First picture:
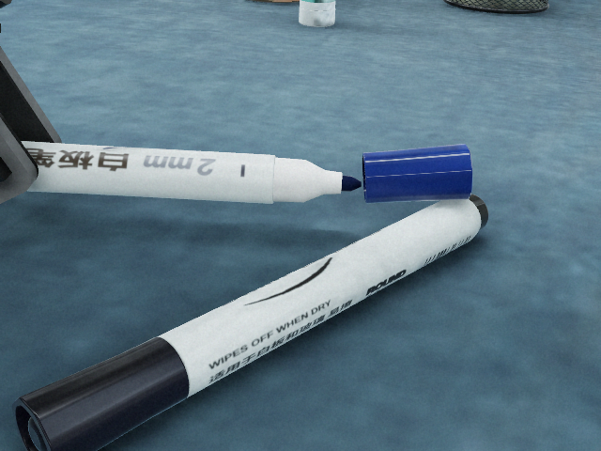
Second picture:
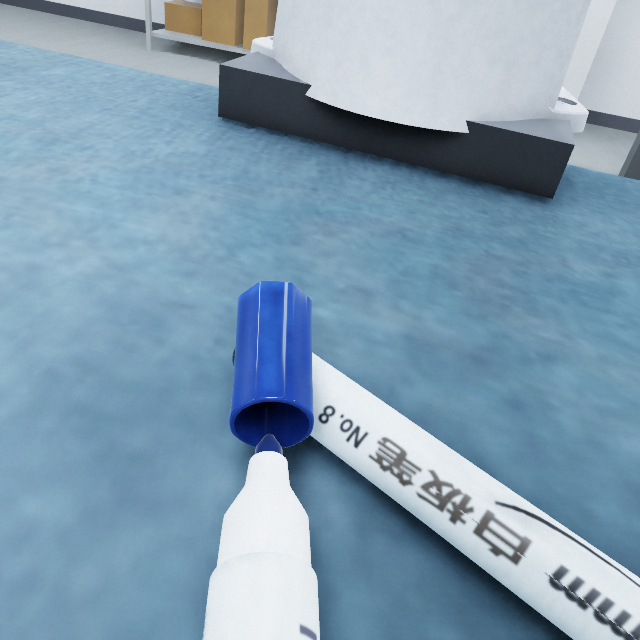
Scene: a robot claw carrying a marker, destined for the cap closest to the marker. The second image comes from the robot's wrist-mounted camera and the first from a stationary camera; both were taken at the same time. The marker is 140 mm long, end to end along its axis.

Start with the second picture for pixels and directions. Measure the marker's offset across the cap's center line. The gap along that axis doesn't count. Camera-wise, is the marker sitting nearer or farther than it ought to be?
farther
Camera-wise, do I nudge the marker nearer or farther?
nearer
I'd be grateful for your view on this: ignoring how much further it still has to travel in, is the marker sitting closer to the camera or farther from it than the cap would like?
farther
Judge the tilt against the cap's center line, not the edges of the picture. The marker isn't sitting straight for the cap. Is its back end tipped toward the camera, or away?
Toward
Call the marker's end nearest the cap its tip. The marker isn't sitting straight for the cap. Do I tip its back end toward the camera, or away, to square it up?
Away
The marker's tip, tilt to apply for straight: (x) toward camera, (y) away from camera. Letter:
x
